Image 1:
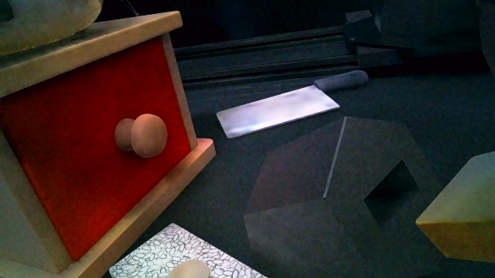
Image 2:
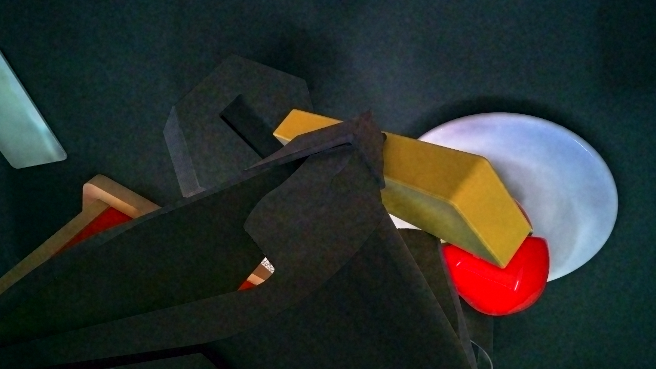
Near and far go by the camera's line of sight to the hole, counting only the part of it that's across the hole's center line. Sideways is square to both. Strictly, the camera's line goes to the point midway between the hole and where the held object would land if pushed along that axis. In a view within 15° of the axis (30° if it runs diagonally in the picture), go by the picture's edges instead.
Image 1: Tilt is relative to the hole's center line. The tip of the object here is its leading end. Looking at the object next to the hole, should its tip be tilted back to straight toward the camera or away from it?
Its tip should be tilted back toward the camera.

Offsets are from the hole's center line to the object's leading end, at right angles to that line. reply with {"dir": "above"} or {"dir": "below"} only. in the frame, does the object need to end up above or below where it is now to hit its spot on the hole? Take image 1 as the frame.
{"dir": "above"}

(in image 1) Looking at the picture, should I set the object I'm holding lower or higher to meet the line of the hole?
higher

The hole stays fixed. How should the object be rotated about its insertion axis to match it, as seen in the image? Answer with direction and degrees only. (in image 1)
clockwise 7 degrees

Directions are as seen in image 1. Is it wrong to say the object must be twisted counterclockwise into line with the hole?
Yes

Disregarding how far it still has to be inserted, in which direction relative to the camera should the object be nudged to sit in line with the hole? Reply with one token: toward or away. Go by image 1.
away

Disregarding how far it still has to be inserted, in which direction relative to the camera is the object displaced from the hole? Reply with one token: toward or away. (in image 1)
toward

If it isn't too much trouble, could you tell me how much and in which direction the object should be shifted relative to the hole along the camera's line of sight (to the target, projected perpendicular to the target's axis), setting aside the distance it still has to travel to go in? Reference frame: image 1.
13 mm away from the camera
